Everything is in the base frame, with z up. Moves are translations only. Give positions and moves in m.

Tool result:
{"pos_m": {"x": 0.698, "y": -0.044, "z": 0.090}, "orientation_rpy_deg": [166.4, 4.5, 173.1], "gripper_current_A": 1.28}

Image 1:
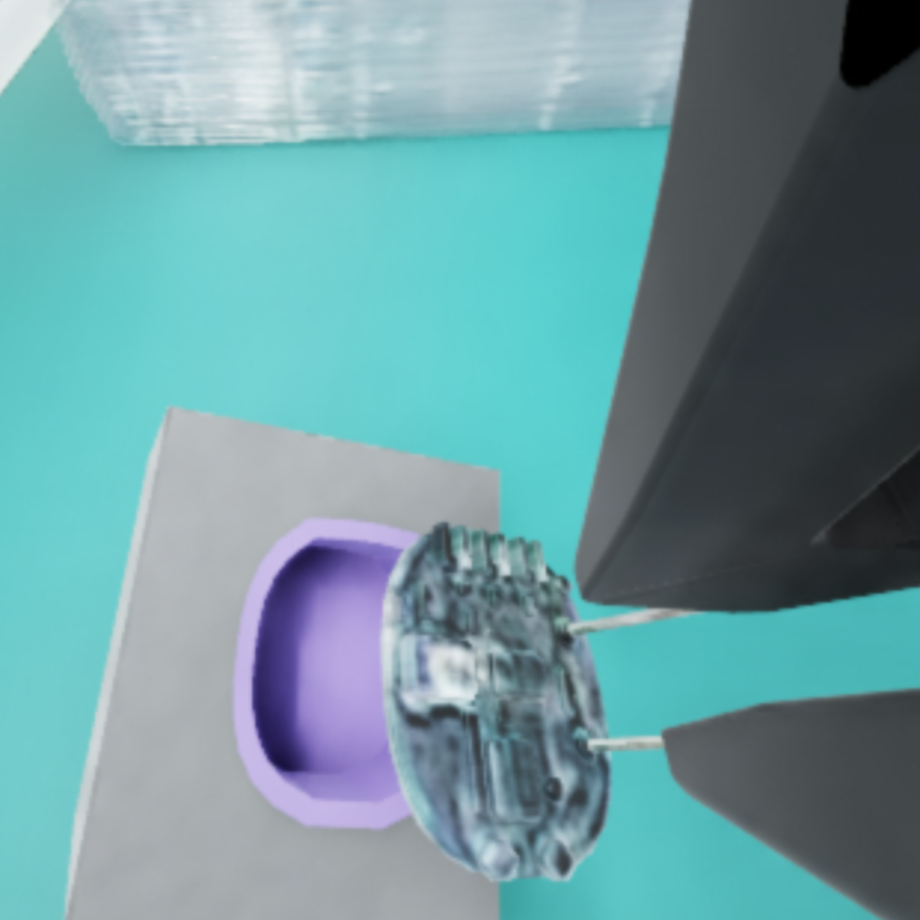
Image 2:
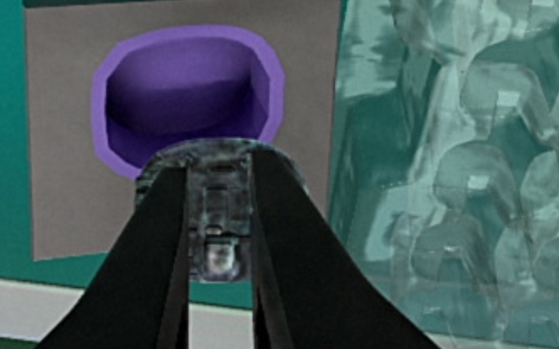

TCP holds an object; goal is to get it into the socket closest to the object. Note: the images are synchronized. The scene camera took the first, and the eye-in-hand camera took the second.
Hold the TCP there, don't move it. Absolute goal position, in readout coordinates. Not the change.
{"x": 0.698, "y": -0.044, "z": 0.090}
